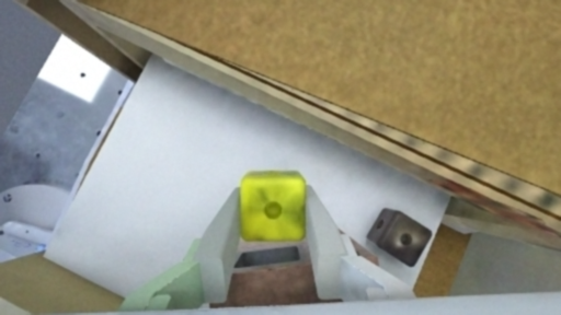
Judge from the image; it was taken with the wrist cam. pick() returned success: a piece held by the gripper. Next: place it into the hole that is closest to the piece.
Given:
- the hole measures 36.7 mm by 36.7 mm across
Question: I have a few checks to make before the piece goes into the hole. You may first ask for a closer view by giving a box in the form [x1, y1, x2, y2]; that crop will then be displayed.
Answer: [210, 140, 380, 310]
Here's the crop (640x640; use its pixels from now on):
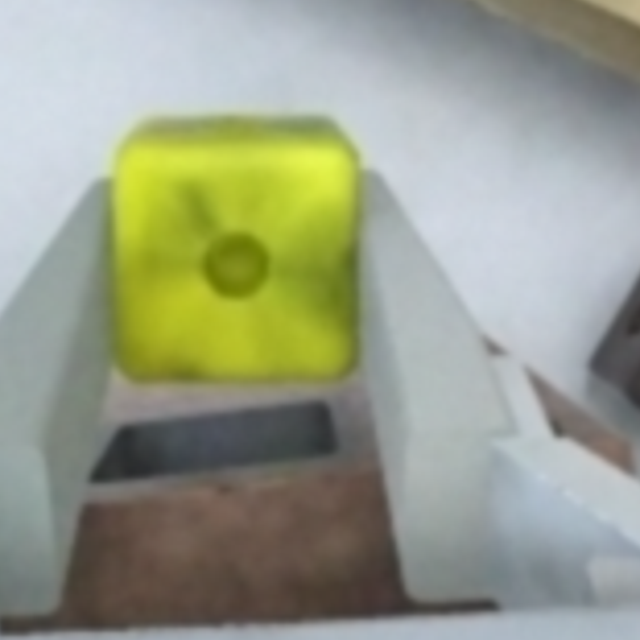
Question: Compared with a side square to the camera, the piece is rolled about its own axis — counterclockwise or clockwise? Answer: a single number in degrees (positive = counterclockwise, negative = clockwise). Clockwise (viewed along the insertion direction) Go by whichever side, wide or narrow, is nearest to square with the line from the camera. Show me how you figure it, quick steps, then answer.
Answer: Across its leading end, its midline runs from x=128, y=347 to x=343, y=345
Square to the camera, that would run from x=128, y=347 to x=343, y=346
So it's rolled about 0°
=> 0
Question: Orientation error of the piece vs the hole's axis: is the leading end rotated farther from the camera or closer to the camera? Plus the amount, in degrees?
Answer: Farther, 11°
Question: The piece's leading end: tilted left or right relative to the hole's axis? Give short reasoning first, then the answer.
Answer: Leading end at x=236, y=346
30 mm back along its center line: x=236, y=157
If it were straight, that would be at x=214, y=156
The difference has a component of 21.4 px right
At about 6.37 px/mm, that's 21.4 / 6.37 = 3.4 mm
Its tail end leans asin(3.4 / 30) = 7° that way, so its leading end points left
=> Left
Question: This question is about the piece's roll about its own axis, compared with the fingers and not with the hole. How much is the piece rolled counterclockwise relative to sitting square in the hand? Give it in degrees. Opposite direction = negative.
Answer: +2
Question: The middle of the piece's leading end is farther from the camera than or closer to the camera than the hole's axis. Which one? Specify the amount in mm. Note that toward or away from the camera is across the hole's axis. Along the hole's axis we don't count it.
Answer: Can't tell exactly from this view: probably between 9.0 mm closer and 3.0 mm farther. A closer look or another angle would help.
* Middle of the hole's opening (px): x=218, y=438
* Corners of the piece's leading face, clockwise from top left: x=137, y=313, x=332, y=312, x=356, y=387, x=116, y=389
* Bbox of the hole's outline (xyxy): [83, 399, 341, 486]
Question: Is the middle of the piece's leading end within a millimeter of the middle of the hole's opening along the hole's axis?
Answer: No
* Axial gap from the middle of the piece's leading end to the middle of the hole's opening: 14.4 mm
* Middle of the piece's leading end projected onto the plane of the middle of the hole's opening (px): x=246, y=440
